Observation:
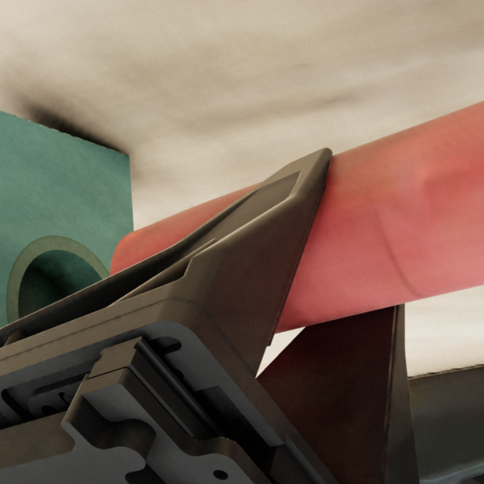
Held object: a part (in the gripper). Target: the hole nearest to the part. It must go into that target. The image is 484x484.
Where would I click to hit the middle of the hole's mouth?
(70, 317)
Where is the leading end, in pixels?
(151, 295)
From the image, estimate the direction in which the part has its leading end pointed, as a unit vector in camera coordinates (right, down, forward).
[-0.77, 0.22, 0.60]
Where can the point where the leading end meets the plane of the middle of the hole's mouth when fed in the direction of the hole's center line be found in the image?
(73, 315)
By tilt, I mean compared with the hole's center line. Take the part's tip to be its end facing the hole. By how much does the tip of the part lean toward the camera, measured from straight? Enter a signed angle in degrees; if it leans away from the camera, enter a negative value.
3.0°
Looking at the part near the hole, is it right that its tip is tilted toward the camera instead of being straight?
Yes
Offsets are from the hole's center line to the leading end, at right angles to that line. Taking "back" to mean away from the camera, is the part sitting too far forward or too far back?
too far back
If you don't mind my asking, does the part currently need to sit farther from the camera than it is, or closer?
closer
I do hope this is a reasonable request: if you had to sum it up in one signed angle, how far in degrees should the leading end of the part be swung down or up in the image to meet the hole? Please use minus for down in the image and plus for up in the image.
+2.2°
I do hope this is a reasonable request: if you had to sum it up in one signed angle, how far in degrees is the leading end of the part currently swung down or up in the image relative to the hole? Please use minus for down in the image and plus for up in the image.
-2.2°
